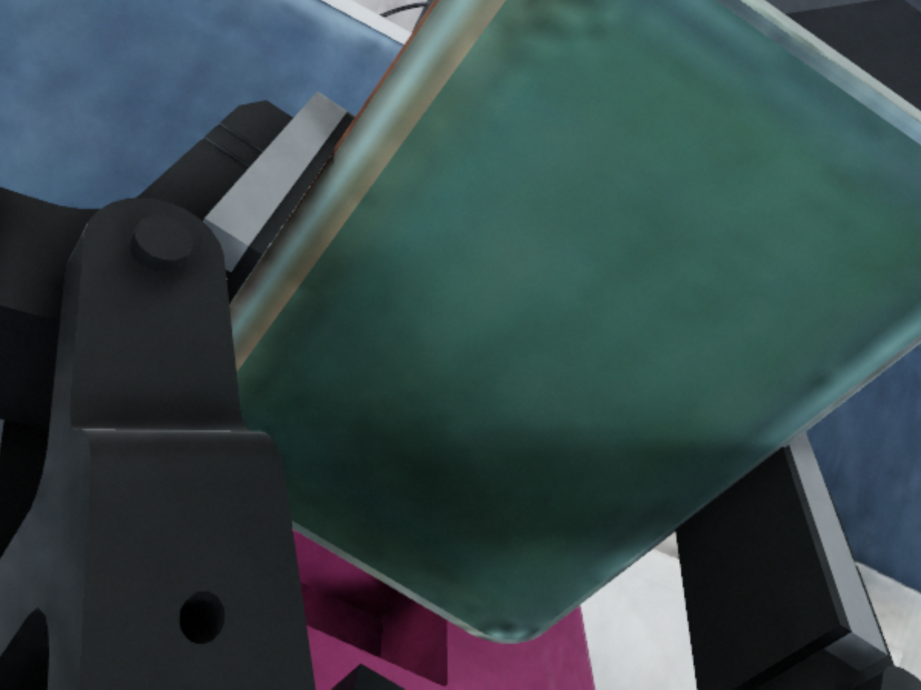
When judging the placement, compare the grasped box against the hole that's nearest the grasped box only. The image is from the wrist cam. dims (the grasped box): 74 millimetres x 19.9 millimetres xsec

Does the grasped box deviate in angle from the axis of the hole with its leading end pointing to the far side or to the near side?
Far side

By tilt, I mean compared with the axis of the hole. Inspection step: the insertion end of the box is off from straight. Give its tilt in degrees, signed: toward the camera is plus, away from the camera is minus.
-7°

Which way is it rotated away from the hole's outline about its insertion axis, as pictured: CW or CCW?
CW

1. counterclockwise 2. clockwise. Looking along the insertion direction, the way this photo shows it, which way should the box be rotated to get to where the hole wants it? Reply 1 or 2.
1
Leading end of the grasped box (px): [346, 501]
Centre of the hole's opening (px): [290, 550]
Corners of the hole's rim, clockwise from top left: [130, 409], [446, 570], [447, 688], [77, 522]
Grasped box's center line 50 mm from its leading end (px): [506, 327]
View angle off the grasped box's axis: 40°
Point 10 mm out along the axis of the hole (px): [321, 521]
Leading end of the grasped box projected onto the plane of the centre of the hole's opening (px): [290, 551]
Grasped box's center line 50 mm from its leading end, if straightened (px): [535, 332]
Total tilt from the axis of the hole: 8°
